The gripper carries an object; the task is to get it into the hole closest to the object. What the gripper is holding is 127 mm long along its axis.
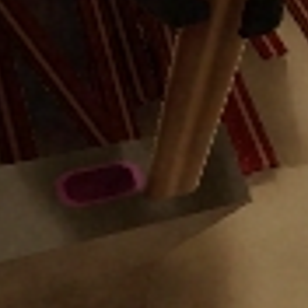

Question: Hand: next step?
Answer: Tilt the object's back end 9.4° right and 5.9° down in the image, pivoting on its leading end. Move the object 7.1 mm left. Then push it straight in.
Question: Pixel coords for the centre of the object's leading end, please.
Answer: (170, 190)
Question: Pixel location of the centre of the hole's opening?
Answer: (100, 183)
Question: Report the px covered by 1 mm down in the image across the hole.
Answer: 8.2
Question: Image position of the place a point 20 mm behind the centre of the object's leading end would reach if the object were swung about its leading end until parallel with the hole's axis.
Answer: (219, 153)
